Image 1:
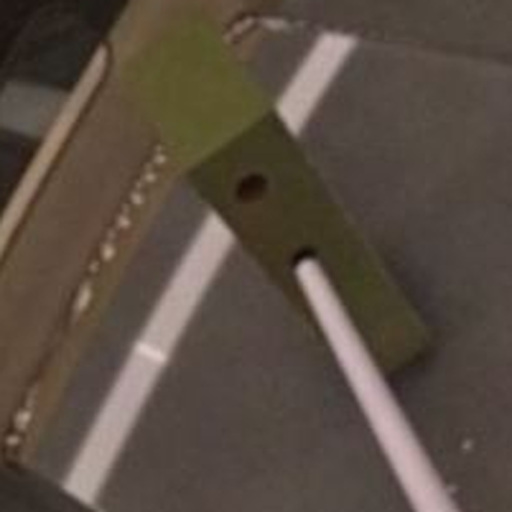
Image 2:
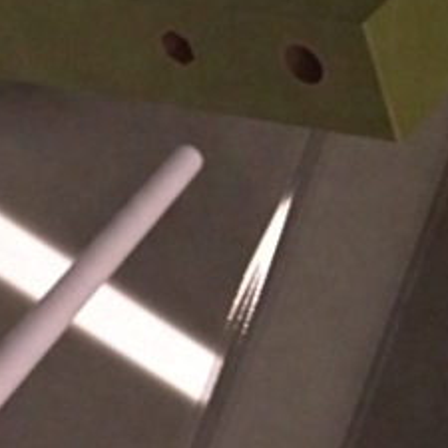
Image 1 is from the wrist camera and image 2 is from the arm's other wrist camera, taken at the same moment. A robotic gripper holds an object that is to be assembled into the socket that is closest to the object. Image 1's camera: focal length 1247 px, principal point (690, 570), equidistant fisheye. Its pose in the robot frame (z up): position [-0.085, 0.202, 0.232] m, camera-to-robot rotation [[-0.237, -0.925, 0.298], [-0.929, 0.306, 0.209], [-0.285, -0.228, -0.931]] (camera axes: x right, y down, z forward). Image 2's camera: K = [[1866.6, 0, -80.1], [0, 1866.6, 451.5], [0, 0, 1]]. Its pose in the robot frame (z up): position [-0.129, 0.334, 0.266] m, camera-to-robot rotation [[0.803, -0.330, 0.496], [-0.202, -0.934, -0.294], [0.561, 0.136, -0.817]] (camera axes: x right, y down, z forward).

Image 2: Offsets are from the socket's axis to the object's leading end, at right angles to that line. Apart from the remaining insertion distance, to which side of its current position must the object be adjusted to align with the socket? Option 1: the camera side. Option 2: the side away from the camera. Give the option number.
1
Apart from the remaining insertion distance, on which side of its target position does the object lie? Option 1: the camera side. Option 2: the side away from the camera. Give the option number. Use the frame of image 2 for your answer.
2
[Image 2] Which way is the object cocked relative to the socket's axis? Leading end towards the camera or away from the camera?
Away
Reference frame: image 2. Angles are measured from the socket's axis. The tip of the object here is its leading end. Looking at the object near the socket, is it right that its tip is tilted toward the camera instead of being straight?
No
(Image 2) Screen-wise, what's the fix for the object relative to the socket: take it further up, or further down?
Take it further down on the screen.
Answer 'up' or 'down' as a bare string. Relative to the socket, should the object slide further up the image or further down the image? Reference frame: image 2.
down
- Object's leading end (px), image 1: (306, 267)
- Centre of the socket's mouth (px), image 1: (251, 188)
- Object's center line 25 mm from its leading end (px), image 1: (352, 353)
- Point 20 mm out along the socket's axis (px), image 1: (294, 254)
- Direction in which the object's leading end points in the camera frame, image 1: [-0.49, -0.71, 0.51]
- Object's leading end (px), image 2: (191, 154)
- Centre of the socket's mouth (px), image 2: (303, 64)
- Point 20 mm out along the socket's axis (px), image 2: (214, 151)
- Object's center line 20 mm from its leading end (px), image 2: (115, 242)
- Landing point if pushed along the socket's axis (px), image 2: (284, 64)
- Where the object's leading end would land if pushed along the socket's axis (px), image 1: (261, 198)
